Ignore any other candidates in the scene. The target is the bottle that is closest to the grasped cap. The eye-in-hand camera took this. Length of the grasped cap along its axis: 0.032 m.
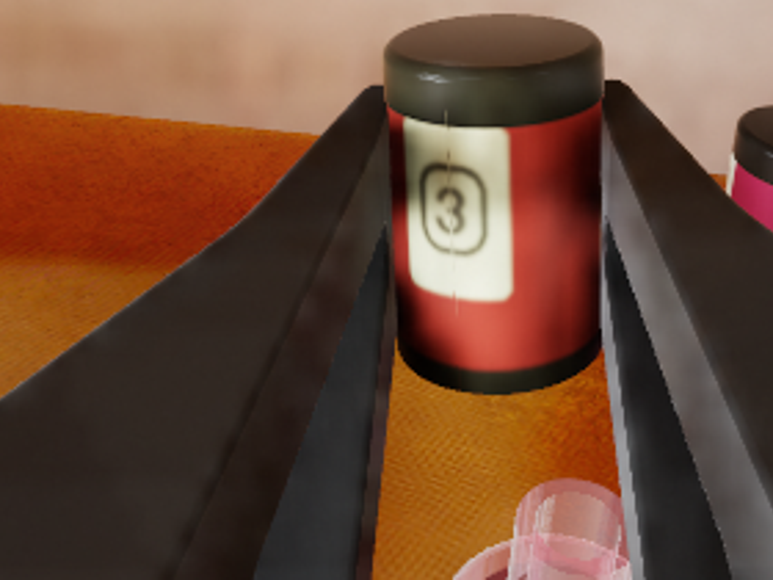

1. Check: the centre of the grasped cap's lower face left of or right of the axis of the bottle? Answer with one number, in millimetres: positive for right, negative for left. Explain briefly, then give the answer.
Leading end at (500, 334), bottle at (578, 524)
Gap along the axis ≈ 18.2 mm
Pushed straight on, it lands at (482, 481)
Its miss has a component of 100.7 px left
Scale that way ≈ 9.46 px/mm
Offset = 100.7 / 9.46 = 10.6 mm
=> -10.6
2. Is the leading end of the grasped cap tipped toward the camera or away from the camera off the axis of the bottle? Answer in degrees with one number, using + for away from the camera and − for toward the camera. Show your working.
If it were straight, the grasped cap would be seen about 56° from end-on
It's seen about 60° from end-on
Its upper end leans 60 - 56 = 4° away from the camera, so its leading end points toward the camera
=> -4
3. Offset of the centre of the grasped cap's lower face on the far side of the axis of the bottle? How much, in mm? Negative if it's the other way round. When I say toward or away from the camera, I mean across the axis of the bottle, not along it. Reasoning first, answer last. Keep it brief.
Leading end at (500, 334), bottle at (578, 524)
Gap along the axis ≈ 18.2 mm
Pushed straight on, it lands at (482, 481)
Its miss has a component of 25.3 px away from the camera
Scale that way ≈ 7.02 px/mm
Offset = 25.3 / 7.02 = 3.6 mm
=> 3.6
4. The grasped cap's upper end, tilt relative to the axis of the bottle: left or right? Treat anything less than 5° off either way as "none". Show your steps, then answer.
Leading end at (500, 334)
30 mm back along its center line: (493, 55)
If it were straight, that would be at (534, 64)
The difference has a component of 43.4 px left
At about 10.08 px/mm, that's 43.4 / 10.08 = 4.3 mm
Its upper end leans asin(4.3 / 30) = 8° that way, so its leading end points right
=> left
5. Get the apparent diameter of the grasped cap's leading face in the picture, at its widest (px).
208 px
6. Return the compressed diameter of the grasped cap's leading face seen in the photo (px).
111 px
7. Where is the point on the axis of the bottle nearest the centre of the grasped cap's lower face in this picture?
(600, 372)
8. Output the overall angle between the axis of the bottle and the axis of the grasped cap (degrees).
9°
